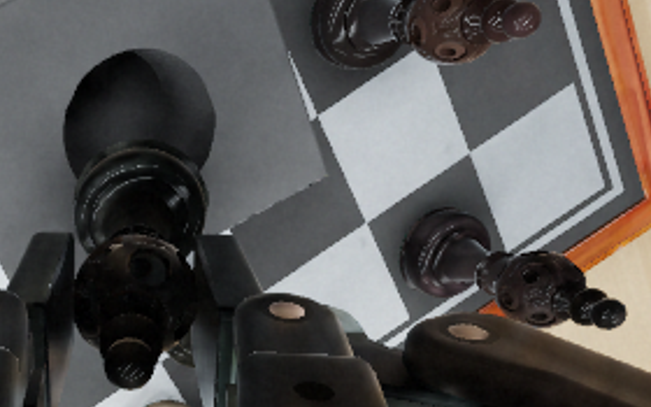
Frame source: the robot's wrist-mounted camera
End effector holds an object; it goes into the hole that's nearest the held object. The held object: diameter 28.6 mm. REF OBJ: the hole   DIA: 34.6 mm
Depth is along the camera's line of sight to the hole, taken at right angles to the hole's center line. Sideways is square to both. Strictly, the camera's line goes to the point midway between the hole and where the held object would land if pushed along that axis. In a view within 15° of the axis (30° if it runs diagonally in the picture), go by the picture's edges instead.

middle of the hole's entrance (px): [140, 131]
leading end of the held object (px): [140, 203]
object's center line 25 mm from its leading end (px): [138, 251]
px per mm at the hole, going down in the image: 4.7
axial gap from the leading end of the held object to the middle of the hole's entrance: 7.3 mm
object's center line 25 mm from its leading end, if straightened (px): [182, 231]
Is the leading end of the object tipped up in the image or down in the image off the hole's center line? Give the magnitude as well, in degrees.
up, 16°
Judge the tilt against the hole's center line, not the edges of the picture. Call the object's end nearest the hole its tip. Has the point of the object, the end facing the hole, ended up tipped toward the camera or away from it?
Away from it
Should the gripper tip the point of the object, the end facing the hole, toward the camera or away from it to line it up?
Toward the camera
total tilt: 20°
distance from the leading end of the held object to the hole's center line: 14.3 mm
